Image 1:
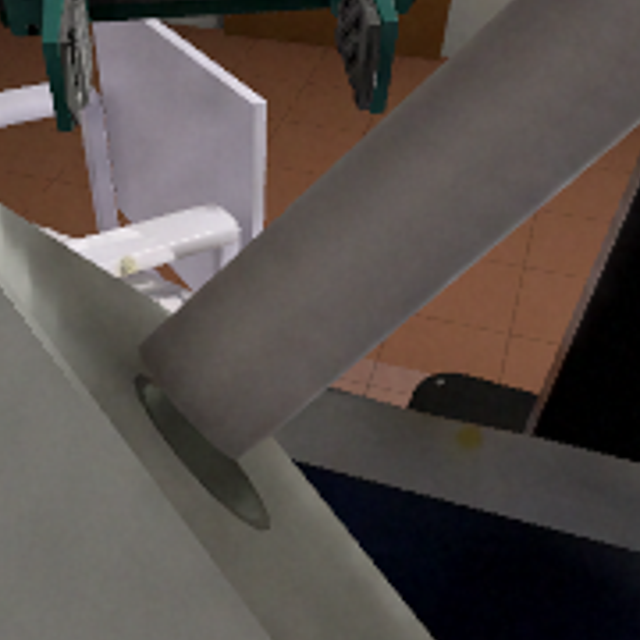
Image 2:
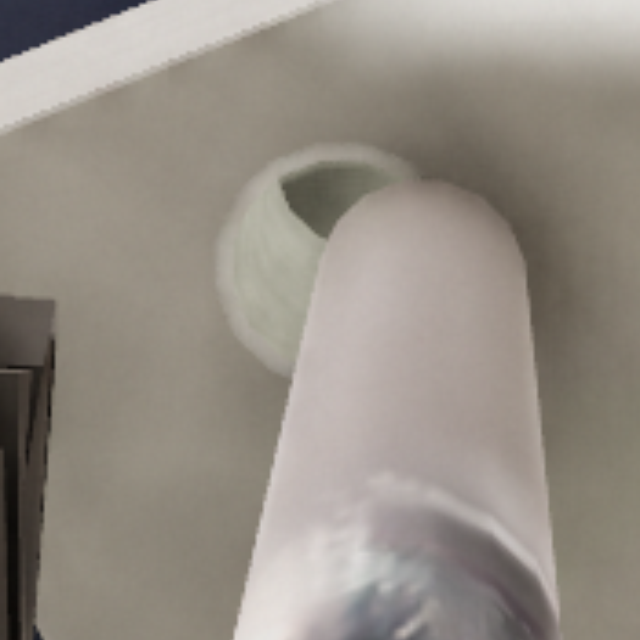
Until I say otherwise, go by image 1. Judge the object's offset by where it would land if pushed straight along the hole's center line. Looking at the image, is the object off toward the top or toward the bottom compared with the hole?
It's off toward the top of the image.
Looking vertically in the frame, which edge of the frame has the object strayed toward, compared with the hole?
The top edge
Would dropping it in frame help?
Yes
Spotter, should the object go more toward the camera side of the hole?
Yes
